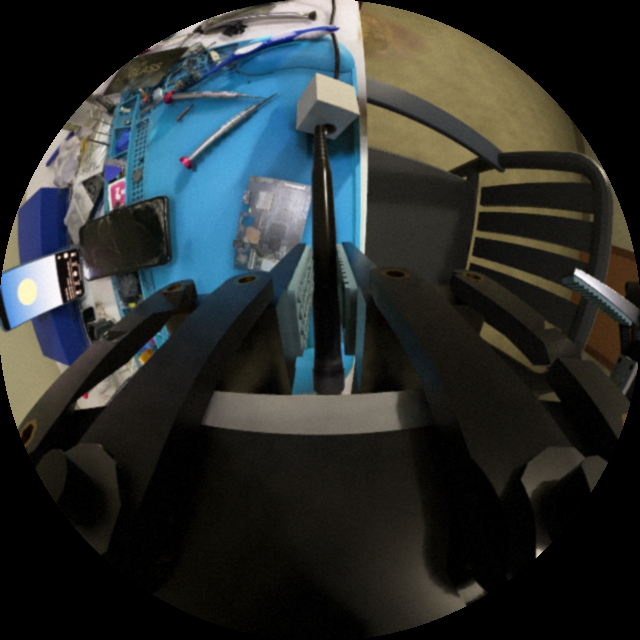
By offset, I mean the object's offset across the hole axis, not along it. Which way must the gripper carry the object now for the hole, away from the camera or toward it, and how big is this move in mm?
Away from the camera, 6.5 mm.
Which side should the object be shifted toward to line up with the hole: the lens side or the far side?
the far side
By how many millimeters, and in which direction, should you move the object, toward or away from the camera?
6.5 mm away from the camera
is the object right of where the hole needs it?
no
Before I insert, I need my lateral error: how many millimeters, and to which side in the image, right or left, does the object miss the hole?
6.0 mm, left
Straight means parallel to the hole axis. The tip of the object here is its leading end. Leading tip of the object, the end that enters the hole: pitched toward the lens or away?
Away
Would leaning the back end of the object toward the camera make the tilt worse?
Yes
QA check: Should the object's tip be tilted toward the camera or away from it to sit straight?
The tip should be tilted 4° toward the camera.
